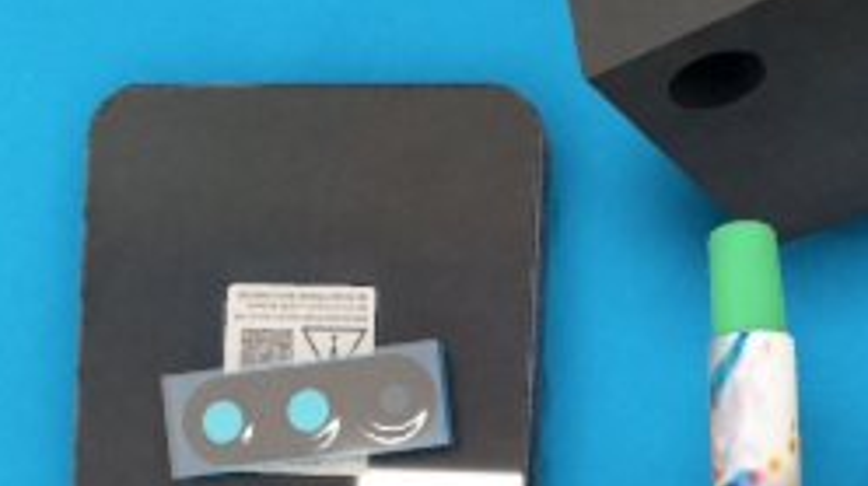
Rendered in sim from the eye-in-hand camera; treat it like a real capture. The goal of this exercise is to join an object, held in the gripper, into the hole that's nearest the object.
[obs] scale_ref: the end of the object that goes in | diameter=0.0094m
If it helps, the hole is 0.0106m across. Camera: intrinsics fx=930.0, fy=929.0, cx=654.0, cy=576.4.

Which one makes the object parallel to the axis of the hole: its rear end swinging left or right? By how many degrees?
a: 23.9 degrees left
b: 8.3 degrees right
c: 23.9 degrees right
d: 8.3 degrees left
b

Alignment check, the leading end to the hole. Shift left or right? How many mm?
right, 0.3 mm

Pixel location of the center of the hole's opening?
[716, 81]

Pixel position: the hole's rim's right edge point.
[766, 67]

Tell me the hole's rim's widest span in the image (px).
102 px

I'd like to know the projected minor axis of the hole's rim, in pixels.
52 px

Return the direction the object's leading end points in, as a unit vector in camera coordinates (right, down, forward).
[-0.04, -1.00, 0.01]

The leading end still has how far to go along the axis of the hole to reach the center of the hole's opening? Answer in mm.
15.6 mm

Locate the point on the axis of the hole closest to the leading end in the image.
[744, 224]

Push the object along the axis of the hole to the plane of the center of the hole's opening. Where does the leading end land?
[715, 90]

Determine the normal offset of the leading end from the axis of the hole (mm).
1.8 mm

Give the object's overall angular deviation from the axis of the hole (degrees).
8.3 degrees
